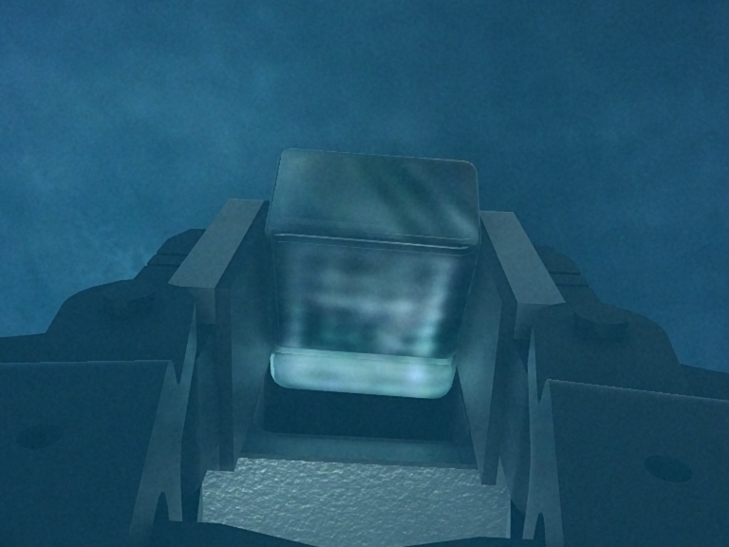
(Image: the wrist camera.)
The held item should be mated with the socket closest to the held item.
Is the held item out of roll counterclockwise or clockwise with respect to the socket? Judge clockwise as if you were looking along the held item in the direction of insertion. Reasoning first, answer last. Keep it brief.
Across its leading end, its midline runs from (278, 349) to (446, 361)
Matched to the socket, that would run from (278, 351) to (446, 359)
So it's rolled about 2° clockwise
Answer: clockwise

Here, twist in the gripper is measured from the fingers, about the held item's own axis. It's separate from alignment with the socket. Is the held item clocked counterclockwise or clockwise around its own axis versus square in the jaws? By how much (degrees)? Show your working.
Across its leading end, its midline runs from (278, 349) to (446, 361)
Square in the fingers, that would run from (278, 350) to (446, 361)
So it's rolled about 1° clockwise
Answer: 1° clockwise

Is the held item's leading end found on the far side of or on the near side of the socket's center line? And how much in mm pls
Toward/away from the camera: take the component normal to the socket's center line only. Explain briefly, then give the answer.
Leading end at (362, 355), socket at (361, 400)
Gap along the axis ≈ 5.7 mm
Pushed straight in, it lands at (360, 386)
Its miss has a component of 13.0 px to the far side
Scale that way ≈ 3.06 px/mm
Offset = 13.0 / 3.06 = 4.2 mm
Answer: 4.2 mm to the far side

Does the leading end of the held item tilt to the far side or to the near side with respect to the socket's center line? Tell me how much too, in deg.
29° to the far side
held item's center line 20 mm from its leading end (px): (369, 274)
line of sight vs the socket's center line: 60°
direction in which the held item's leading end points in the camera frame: [-0.05, 0.65, 0.76]
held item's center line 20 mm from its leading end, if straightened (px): (370, 237)
